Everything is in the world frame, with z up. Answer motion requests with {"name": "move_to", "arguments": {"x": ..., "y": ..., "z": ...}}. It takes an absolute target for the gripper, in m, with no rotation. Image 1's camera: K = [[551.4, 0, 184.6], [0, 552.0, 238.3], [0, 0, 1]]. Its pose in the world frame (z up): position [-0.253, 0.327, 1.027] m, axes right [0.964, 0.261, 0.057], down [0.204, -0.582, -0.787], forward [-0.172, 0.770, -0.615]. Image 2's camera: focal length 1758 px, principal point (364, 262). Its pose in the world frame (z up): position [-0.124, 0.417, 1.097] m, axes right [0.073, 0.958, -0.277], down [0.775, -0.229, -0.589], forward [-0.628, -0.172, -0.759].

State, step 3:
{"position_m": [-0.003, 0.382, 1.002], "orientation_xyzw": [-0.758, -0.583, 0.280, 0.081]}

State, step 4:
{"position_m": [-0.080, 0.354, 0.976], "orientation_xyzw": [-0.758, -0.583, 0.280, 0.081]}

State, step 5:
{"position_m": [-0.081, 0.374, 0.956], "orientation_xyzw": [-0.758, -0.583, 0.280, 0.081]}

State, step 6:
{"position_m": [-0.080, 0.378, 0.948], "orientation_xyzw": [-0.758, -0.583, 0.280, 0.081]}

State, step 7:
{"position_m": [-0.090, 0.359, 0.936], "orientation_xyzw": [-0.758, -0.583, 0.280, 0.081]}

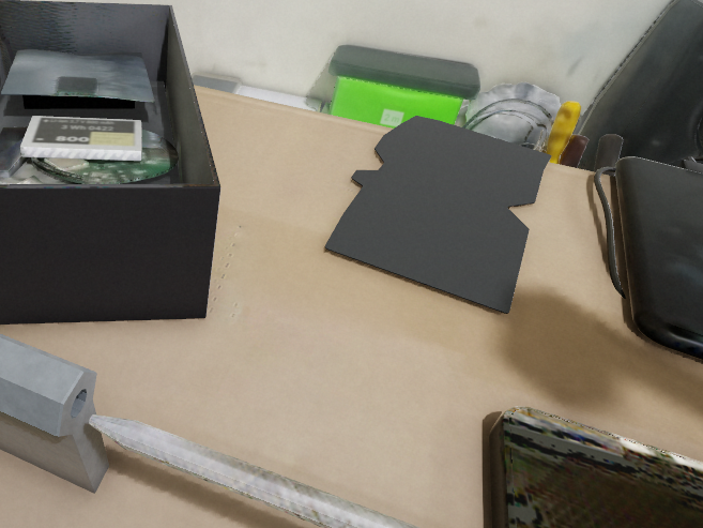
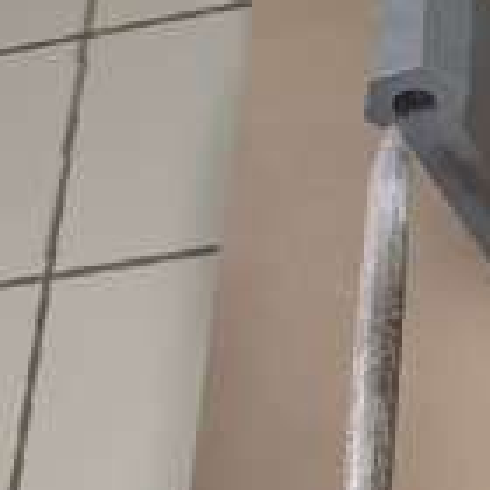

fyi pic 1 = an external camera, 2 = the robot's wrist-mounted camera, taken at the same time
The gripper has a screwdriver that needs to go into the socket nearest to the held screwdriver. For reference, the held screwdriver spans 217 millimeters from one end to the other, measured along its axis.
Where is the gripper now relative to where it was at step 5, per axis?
[-0.009, -0.015, -0.020]
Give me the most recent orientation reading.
[-0.758, -0.583, 0.280, 0.081]
